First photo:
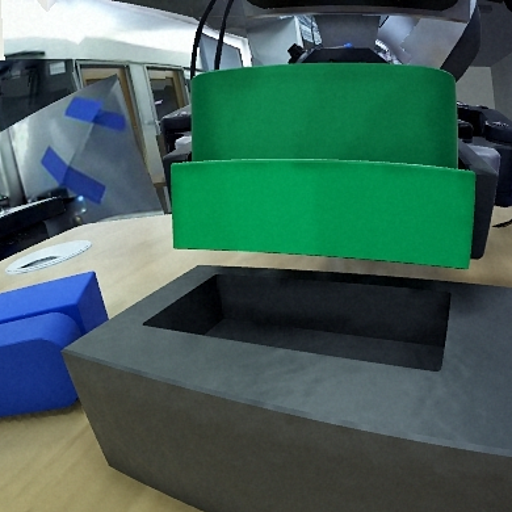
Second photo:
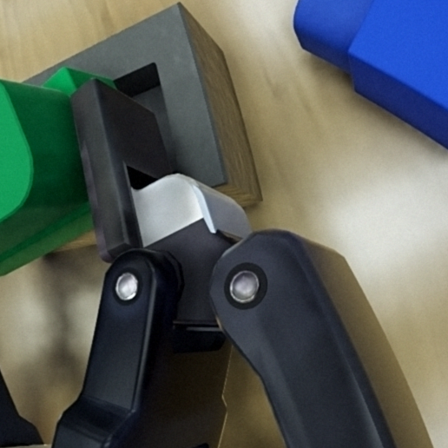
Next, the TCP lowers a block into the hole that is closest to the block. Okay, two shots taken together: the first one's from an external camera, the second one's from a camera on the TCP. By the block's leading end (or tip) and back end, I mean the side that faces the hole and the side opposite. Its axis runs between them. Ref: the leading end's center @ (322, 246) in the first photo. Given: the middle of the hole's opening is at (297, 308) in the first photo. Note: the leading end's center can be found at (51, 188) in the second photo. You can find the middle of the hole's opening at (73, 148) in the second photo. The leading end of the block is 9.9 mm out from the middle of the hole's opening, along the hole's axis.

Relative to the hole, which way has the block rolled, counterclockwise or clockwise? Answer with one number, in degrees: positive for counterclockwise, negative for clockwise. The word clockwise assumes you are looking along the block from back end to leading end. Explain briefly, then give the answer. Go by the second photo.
Across its leading end, its midline runs from (32, 140) to (72, 239)
Matched to the hole, that would run from (40, 135) to (63, 243)
So it's rolled about 13° counterclockwise
Answer: 13
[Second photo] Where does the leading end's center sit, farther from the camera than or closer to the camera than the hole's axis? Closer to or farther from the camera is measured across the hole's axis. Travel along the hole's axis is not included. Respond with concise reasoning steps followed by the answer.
The second photo: leading end at (51, 188), hole at (73, 148)
The first photo: leading end at (322, 246), hole at (297, 308)
Let g be the gap along the axis, d the offset away from the second photo's camera, and s the offset downward in the second photo
s ≈ 13.0 mm
In the second photo it looks 1.6 mm out along the axis: 0.64 g + 0.76 d - 0.06 s = 1.6
In the first photo it looks 14.1 mm out along the axis: 0.9 g - 0.34 d + 0.25 s = 14.1
Solving: g = 10.0 mm, d = -5.3 mm
Answer: Closer
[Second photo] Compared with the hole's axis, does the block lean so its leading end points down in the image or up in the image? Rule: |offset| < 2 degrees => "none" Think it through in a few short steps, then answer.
Leading end at (51, 188)
10 mm back along its center line: (26, 189)
If it were straight, that would be at (27, 182)
The difference has a component of 7.3 px down in the image
At about 3.78 px/mm, that's 7.3 / 3.78 = 1.9 mm
Its back end leans asin(1.9 / 10) = 11° that way, so its leading end points up in the image
Answer: Up
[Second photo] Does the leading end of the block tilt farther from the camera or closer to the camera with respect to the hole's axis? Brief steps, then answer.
Leading end at (51, 188)
10 mm back along its center line: (26, 189)
If it were straight, that would be at (27, 182)
The difference has a component of 1.1 px closer to the camera
At about 2.74 px/mm, that's 1.1 / 2.74 = 0.4 mm
Its back end leans asin(0.4 / 10) = 2° that way, so its leading end points farther from the camera
Answer: Farther
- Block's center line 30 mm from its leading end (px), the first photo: (323, 119)
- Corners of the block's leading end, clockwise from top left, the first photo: (171, 248), (220, 234), (441, 248), (470, 270)
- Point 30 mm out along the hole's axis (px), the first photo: (281, 169)
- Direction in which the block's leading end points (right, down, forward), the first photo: [0.02, 0.95, 0.30]
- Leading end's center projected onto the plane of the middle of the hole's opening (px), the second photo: (73, 193)
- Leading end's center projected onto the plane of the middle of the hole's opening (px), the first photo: (325, 285)
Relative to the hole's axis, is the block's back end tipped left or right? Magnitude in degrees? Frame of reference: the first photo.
Right, 7 degrees
